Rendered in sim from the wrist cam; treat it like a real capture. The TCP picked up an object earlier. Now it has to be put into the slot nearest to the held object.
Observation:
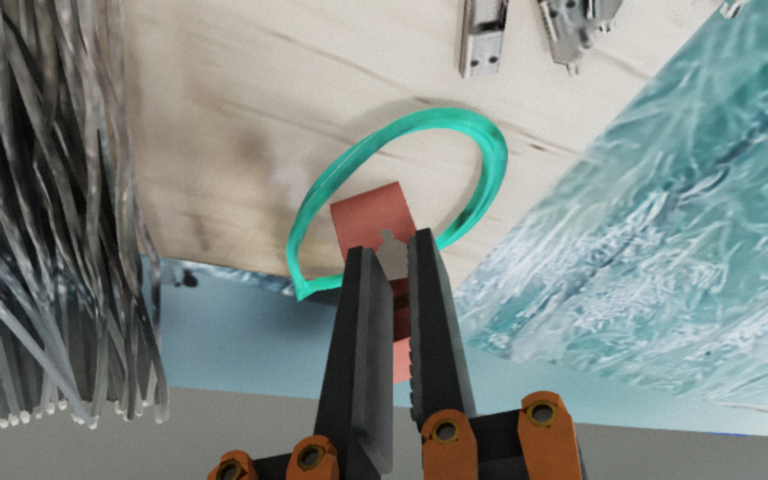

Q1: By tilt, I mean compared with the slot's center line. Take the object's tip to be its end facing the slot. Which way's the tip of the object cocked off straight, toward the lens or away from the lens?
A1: Toward
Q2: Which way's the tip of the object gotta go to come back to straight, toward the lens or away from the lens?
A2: Away
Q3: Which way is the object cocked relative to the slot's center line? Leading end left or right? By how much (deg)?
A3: Right, 2 deg
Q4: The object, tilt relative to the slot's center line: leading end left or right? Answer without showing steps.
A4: Right
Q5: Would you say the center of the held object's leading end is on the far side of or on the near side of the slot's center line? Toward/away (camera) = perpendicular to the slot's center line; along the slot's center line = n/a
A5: Near side
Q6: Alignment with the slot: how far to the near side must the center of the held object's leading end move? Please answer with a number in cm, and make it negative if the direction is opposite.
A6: -0.20
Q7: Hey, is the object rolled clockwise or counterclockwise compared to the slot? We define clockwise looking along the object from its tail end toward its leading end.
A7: Clockwise
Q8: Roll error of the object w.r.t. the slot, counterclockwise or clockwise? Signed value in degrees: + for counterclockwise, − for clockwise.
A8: -17
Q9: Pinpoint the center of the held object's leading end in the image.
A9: [404, 281]
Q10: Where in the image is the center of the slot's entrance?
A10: [403, 300]
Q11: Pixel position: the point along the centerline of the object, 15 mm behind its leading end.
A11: [388, 243]
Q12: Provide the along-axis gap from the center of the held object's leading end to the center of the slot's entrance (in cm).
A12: 1.32 cm
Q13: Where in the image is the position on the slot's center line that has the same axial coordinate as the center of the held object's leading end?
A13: [395, 278]
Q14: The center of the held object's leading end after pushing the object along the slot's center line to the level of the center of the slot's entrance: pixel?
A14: [412, 303]
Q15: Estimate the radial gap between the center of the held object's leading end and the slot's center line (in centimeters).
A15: 0.30 cm
